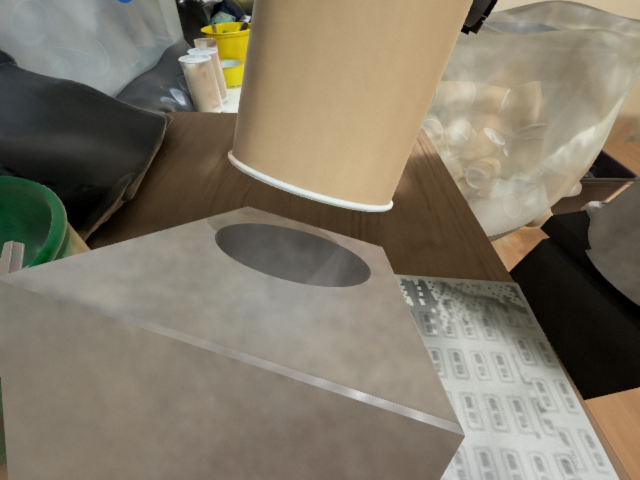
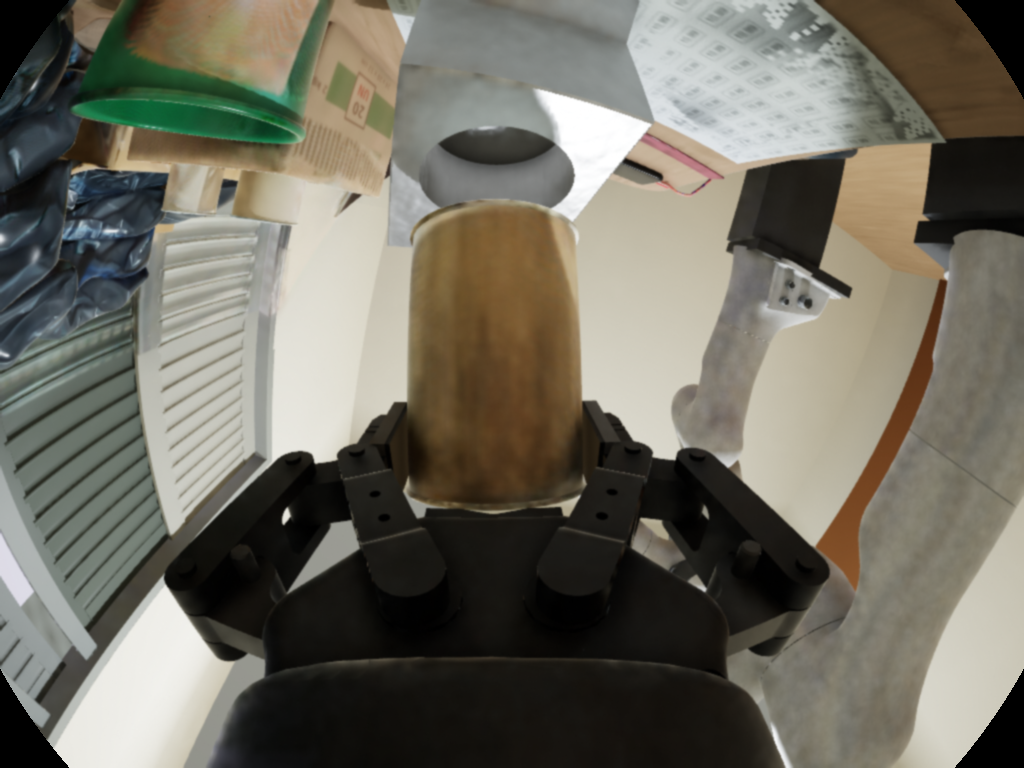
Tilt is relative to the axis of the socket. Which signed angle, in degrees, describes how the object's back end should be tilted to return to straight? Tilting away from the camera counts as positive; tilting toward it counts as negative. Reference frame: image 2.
-8°
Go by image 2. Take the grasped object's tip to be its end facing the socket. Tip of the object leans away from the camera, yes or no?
No
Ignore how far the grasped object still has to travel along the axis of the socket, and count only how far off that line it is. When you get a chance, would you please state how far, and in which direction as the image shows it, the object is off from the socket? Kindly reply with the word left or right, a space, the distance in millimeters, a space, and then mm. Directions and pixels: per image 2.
left 0.8 mm
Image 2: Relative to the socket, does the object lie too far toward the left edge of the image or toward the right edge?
It lies too far toward the left edge.
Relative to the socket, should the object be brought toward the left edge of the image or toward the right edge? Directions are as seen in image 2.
It should be brought toward the right edge.
